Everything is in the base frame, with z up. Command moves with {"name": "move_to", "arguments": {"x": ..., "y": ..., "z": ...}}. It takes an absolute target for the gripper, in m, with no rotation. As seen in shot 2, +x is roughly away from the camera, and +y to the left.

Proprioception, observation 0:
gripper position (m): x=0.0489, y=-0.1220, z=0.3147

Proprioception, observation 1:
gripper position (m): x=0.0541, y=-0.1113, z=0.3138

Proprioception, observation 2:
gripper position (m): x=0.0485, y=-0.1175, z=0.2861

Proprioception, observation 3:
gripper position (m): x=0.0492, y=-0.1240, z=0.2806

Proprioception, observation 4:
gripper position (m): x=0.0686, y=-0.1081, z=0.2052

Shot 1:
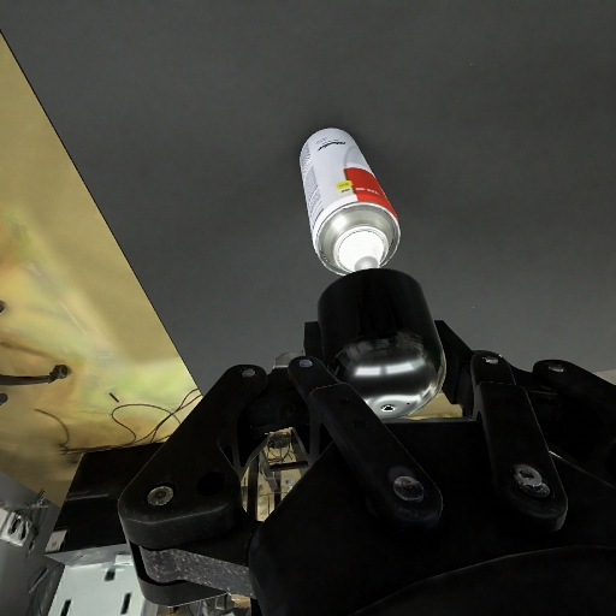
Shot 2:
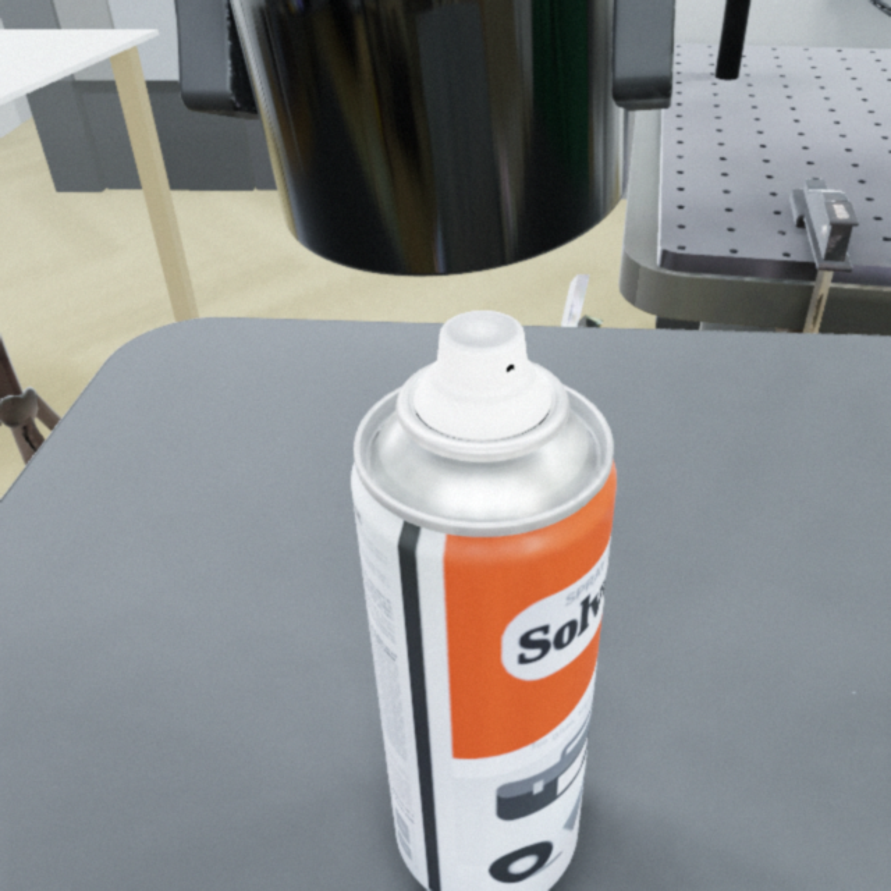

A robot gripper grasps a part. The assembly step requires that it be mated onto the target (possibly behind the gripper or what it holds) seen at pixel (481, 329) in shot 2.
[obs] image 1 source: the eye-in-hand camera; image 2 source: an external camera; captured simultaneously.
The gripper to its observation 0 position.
{"name": "move_to", "arguments": {"x": 0.0489, "y": -0.1220, "z": 0.3147}}
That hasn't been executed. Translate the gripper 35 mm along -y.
{"name": "move_to", "arguments": {"x": 0.0686, "y": -0.1431, "z": 0.2052}}
